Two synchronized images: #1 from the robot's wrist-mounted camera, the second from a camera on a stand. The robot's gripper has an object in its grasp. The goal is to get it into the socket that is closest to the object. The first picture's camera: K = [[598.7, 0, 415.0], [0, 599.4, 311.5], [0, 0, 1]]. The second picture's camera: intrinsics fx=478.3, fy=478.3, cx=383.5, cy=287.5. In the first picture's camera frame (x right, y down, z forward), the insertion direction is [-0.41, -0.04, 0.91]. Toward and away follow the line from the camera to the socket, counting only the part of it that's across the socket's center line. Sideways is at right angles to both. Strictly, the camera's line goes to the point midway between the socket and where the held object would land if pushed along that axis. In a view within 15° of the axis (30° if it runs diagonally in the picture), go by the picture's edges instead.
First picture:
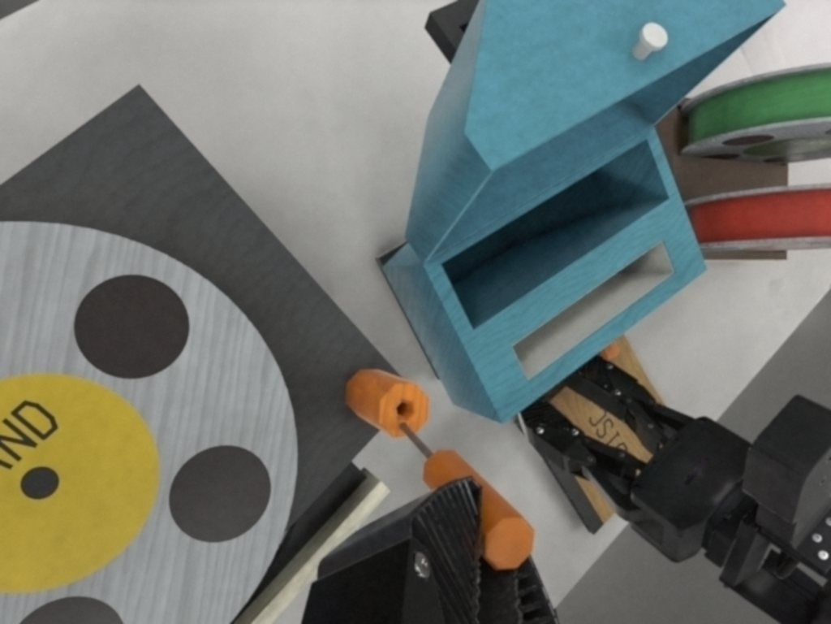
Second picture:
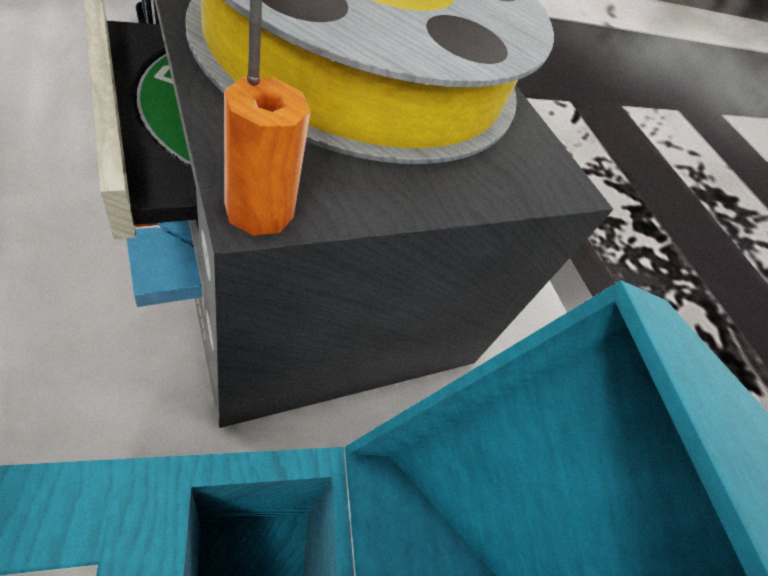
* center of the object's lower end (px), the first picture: (402, 425)
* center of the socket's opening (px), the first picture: (404, 410)
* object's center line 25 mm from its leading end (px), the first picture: (421, 445)
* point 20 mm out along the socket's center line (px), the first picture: (425, 420)
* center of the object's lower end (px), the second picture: (253, 85)
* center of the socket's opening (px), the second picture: (268, 100)
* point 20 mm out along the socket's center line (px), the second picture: (273, 29)
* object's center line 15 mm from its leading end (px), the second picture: (255, 28)
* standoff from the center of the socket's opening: 0.12 cm
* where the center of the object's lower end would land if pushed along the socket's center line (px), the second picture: (253, 89)
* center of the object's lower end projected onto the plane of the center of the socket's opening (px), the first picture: (400, 424)
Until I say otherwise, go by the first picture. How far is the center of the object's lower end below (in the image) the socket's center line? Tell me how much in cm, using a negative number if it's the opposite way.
0.58
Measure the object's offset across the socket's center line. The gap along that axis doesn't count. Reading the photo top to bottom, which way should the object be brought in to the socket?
Toward the top
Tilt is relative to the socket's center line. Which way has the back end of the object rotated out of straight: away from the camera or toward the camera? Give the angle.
Toward the camera, 3°
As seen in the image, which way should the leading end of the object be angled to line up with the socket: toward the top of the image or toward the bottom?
bottom
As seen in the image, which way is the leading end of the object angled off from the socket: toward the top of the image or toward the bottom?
top
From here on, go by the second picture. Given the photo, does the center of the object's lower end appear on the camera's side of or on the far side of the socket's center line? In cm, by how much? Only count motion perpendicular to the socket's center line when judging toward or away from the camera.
0.41 cm to the far side
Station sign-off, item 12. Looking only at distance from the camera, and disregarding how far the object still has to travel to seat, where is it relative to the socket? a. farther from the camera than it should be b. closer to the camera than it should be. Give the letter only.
a
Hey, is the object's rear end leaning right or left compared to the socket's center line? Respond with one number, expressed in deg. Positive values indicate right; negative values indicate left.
-1
